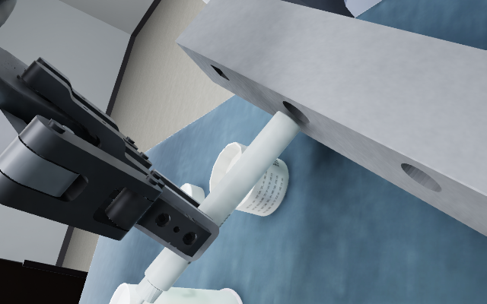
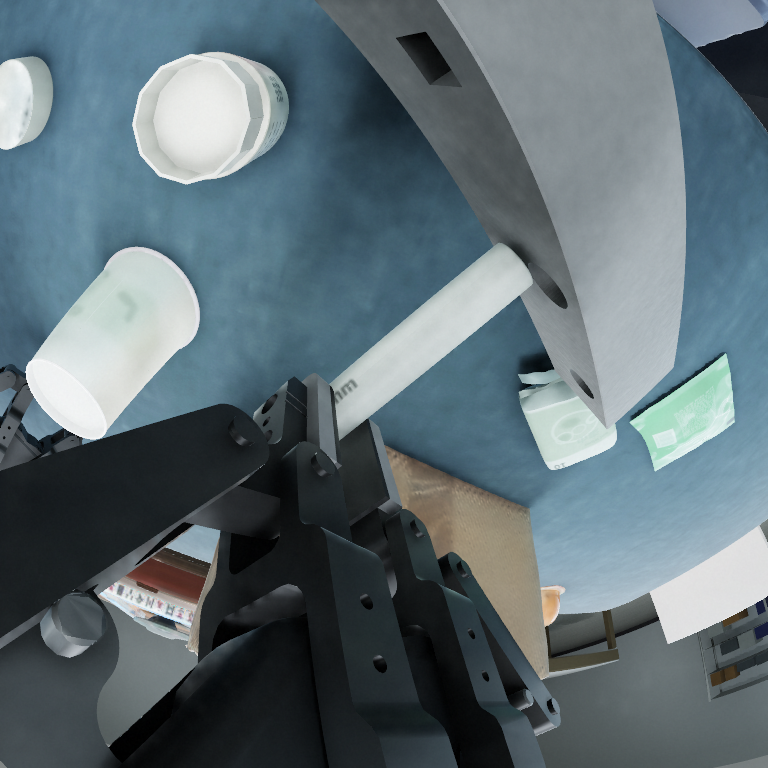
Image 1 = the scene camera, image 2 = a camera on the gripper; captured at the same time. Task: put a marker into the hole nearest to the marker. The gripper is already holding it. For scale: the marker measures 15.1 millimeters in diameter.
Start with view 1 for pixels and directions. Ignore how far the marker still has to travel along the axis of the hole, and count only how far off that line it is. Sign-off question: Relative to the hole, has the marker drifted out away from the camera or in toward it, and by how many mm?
Out away from the camera, 10.7 mm
